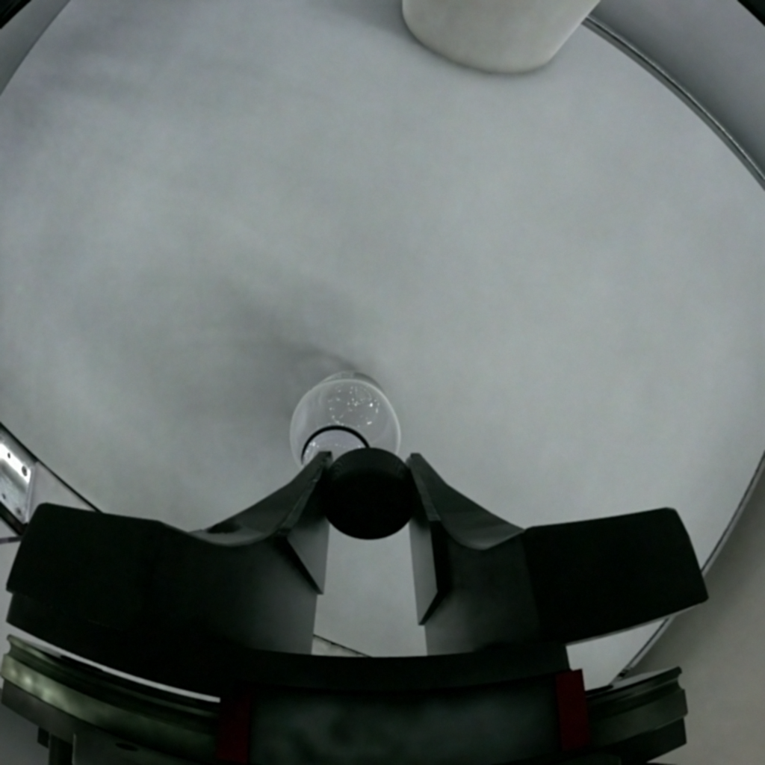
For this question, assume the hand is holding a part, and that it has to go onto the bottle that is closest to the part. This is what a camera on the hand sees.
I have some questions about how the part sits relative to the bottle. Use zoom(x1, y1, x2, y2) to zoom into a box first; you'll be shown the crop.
zoom(210, 310, 470, 570)
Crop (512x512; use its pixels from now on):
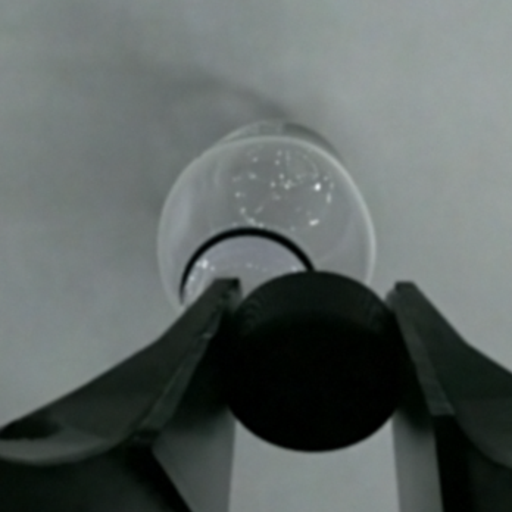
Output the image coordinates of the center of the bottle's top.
(244, 319)
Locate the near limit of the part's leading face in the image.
(326, 270)
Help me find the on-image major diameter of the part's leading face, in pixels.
169
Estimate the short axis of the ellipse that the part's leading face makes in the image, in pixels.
136
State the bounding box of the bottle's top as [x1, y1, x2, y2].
[183, 259, 306, 376]
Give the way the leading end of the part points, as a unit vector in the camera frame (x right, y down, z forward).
[-0.01, -0.36, 0.93]
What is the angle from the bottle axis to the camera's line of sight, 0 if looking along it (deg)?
20
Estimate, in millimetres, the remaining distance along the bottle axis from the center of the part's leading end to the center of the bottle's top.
16.6 mm
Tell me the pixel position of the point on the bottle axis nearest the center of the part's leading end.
(235, 350)
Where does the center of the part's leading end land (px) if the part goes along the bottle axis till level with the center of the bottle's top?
(313, 311)
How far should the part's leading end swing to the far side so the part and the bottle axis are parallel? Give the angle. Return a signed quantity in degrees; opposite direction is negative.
14
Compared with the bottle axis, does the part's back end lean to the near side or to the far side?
Far side
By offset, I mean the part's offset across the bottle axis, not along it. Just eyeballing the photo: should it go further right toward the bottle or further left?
It should go further left.
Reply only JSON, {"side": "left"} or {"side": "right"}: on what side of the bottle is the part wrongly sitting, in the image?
{"side": "right"}
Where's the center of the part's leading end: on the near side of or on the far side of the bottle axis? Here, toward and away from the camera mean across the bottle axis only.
Near side
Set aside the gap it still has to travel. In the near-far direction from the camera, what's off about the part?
It's too near the camera.
